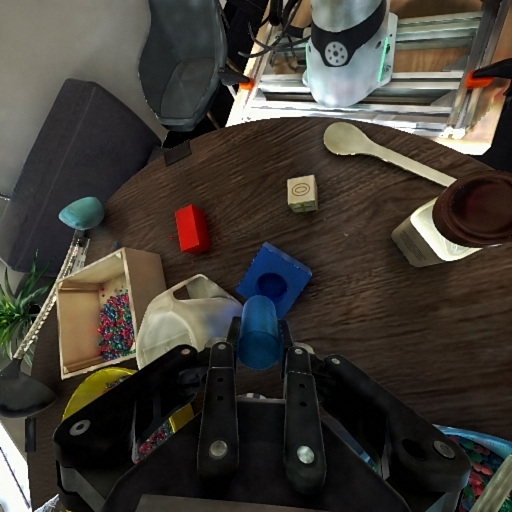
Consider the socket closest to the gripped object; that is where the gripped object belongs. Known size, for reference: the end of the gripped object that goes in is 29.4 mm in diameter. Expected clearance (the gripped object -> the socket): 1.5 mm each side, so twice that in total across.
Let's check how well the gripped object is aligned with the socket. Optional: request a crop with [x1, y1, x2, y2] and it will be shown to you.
[200, 240, 330, 370]
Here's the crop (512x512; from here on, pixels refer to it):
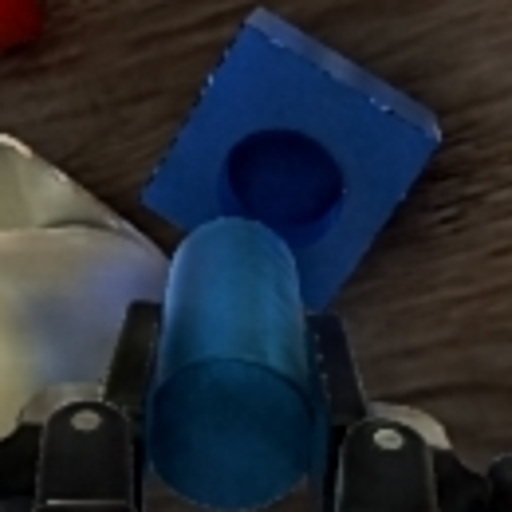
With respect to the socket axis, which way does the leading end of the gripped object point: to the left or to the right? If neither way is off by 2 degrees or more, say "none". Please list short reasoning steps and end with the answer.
Leading end at (233, 275)
50 mm back along its center line: (230, 402)
If it were straight, that would be at (190, 393)
The difference has a component of 40.9 px to the right
At about 5.66 px/mm, that's 40.9 / 5.66 = 7.2 mm
Its rear end leans asin(7.2 / 50) = 8° that way, so its leading end points to the left
So: Left
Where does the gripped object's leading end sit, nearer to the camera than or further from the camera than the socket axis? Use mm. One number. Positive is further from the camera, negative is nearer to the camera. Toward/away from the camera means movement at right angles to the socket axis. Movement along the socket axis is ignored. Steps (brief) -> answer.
Leading end at (233, 275), socket at (279, 190)
Gap along the axis ≈ 22.4 mm
Pushed straight in, it lands at (247, 238)
Its miss has a component of 56.6 px further from the camera
Scale that way ≈ 3.66 px/mm
Offset = 56.6 / 3.66 = 15.5 mm
So: 15.5
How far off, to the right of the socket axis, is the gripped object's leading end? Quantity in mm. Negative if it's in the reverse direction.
-3.9
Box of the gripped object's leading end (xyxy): [171, 216, 296, 332]
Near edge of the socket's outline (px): (299, 132)
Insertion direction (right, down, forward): [0.17, -0.19, 0.97]
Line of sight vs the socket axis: 20 degrees
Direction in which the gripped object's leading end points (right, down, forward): [0.03, -0.21, 0.98]
